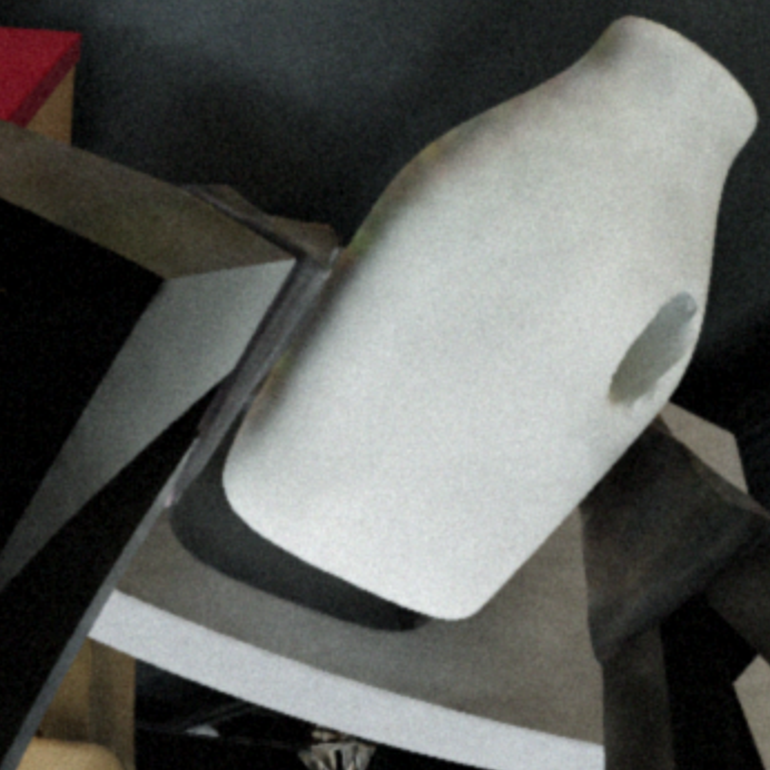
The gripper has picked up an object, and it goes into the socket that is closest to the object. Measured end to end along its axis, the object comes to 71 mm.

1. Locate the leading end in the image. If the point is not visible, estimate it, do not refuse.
[356, 514]
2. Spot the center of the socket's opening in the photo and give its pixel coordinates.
[322, 505]
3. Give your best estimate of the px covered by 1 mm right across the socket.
6.6
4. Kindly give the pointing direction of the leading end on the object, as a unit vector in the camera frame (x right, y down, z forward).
[-0.56, 0.75, 0.36]
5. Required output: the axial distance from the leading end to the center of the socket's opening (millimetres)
7.8 mm
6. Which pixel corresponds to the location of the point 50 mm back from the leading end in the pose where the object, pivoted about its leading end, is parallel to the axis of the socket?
[540, 220]
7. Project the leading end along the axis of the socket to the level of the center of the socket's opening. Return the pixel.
[339, 540]
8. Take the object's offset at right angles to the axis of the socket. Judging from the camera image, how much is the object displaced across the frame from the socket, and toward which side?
4.8 mm toward the right
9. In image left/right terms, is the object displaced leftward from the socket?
No
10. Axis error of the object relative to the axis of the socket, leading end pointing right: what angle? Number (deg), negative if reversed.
-5
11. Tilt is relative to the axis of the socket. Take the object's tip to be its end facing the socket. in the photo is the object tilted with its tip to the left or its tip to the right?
left
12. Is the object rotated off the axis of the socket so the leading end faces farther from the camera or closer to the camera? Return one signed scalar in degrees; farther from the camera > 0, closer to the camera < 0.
-20
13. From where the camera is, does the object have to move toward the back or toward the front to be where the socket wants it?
back
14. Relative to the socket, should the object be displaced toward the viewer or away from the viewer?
Away from the viewer
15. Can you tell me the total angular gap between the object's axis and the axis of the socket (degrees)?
20°
